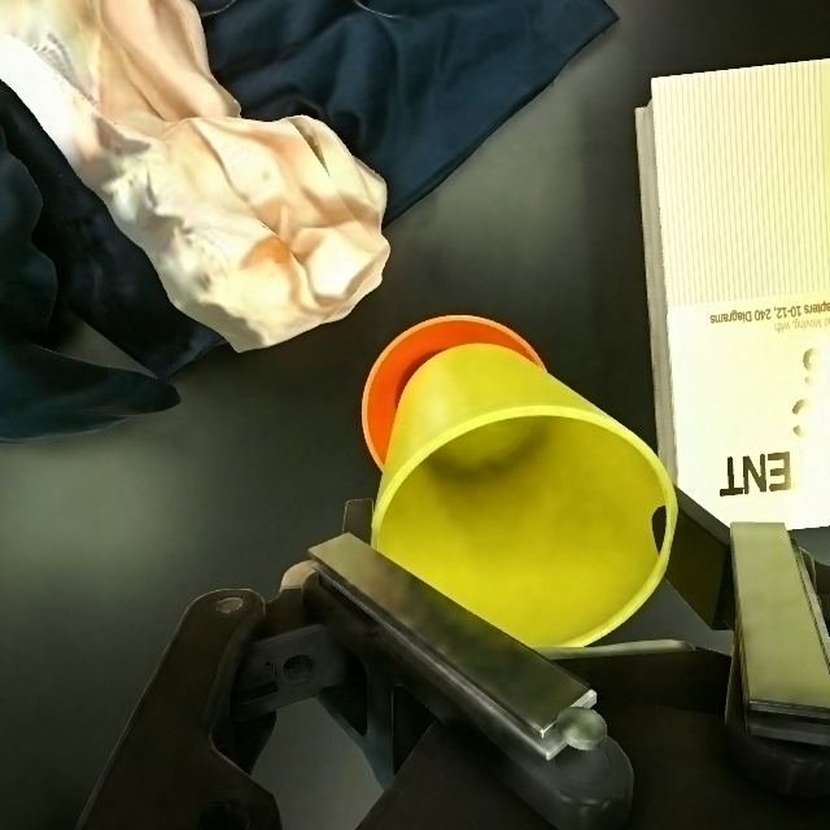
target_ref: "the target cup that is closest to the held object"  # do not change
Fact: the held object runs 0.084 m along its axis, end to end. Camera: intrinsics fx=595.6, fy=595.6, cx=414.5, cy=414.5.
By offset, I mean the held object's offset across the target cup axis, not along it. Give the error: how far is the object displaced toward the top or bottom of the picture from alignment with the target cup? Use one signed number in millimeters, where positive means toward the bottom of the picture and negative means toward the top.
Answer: -1.4 mm
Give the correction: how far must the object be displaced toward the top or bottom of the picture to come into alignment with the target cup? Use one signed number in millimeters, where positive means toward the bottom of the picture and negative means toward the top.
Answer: +1.4 mm
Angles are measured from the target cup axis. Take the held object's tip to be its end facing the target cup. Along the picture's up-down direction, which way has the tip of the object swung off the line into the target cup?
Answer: Upward
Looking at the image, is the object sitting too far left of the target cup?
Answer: No
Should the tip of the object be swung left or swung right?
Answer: It should be swung right.
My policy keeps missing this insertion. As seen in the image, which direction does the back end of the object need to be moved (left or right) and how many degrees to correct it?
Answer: Left, 4 degrees
